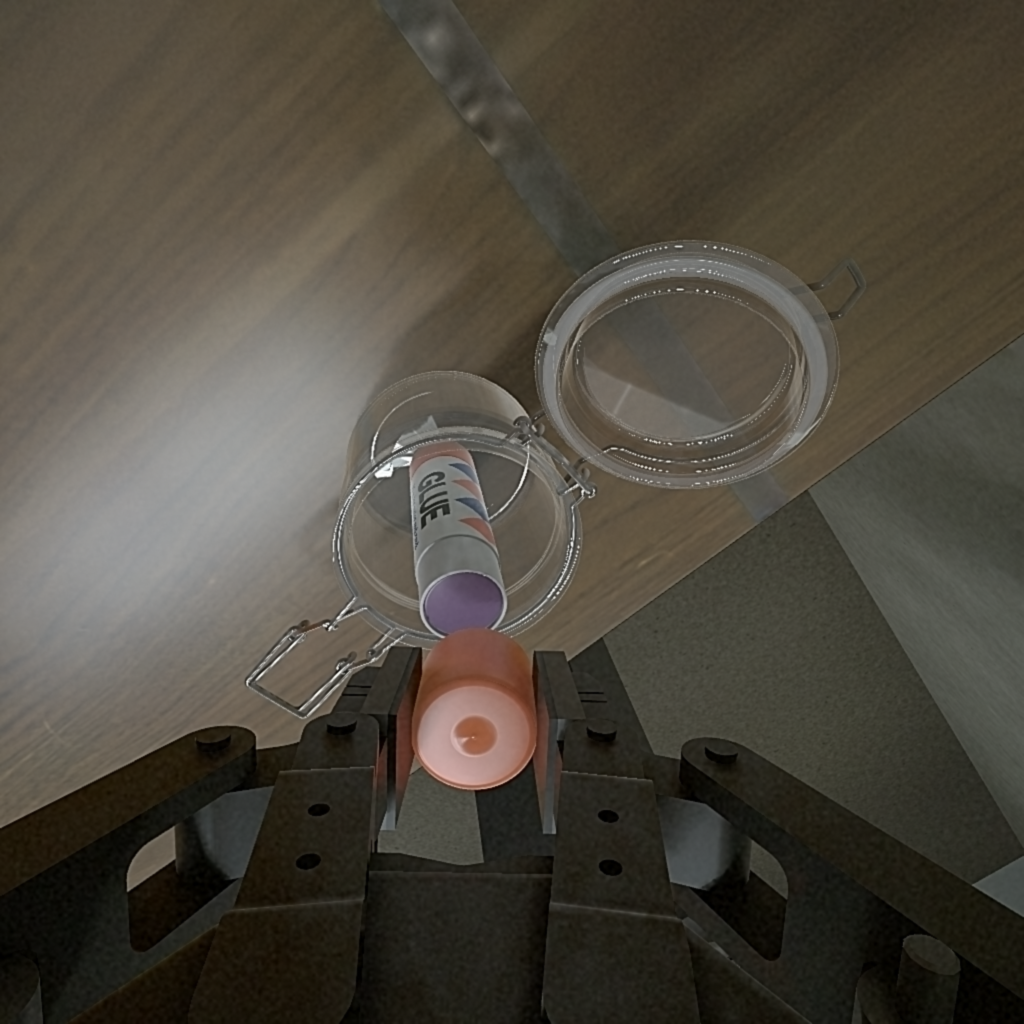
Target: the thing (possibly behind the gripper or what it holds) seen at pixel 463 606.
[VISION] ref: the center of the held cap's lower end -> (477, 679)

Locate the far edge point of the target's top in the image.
(469, 641)
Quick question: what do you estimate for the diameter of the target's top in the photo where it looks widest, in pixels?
88 px
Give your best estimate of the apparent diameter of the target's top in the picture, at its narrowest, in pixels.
71 px
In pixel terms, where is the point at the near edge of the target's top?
(457, 569)
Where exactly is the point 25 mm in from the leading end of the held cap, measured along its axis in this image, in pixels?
(474, 736)
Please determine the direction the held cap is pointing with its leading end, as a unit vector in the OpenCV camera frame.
[-0.02, -0.23, 0.97]
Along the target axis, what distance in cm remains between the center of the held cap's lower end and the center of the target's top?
3.05 cm
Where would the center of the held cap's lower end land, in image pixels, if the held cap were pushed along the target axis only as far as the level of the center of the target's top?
(465, 606)
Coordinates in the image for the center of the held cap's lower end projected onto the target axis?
(475, 679)
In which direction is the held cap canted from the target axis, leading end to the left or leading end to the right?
Right
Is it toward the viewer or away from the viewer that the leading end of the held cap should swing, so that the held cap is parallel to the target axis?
Toward
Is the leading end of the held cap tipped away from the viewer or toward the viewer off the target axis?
Away
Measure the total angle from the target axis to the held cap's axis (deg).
16 degrees
